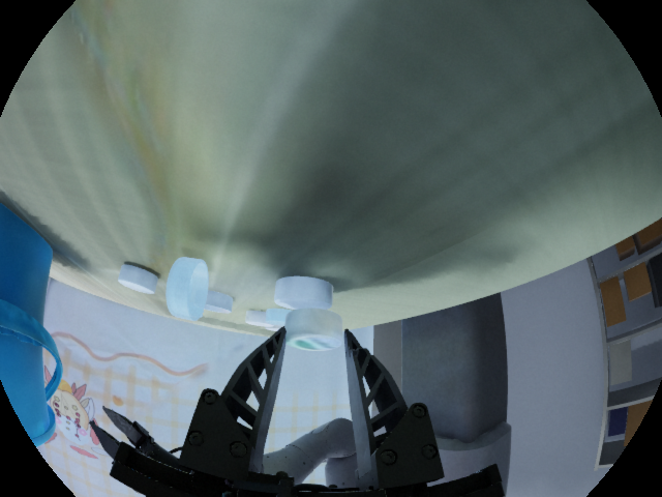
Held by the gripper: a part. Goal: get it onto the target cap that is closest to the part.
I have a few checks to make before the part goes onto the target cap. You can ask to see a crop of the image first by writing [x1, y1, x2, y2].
[230, 250, 390, 410]
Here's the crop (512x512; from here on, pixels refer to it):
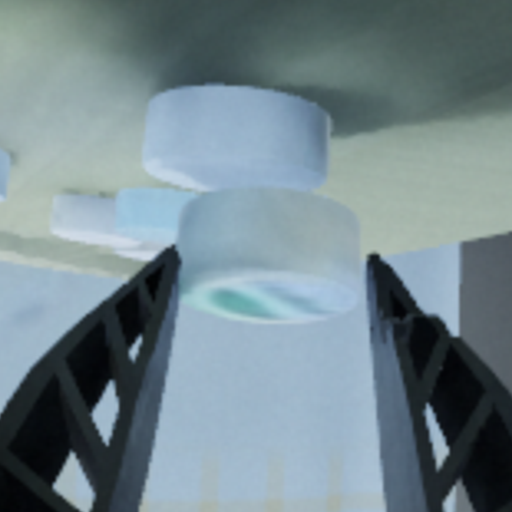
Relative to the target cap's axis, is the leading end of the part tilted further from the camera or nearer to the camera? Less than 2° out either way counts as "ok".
further
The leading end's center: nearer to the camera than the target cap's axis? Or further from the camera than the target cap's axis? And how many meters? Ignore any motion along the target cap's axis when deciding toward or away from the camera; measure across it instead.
Hard to tell from this view: probably between 0.002 m nearer and 0.011 m further. A closer look or another angle would help.
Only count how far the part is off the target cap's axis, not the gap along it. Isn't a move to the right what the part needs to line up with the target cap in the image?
No
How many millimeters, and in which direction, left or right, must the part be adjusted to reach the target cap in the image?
7 mm, left
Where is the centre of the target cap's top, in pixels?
(234, 179)
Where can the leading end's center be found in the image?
(269, 223)
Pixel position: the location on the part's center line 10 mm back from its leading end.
(266, 275)
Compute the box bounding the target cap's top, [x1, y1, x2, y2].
[142, 157, 325, 197]
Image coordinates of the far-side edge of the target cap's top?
(235, 196)
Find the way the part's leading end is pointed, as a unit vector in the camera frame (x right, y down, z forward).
[0.02, -0.78, 0.63]
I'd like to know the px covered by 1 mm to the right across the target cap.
5.5
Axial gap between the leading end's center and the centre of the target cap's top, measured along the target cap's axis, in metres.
0.008 m
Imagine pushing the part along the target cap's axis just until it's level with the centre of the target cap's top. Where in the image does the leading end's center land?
(272, 182)
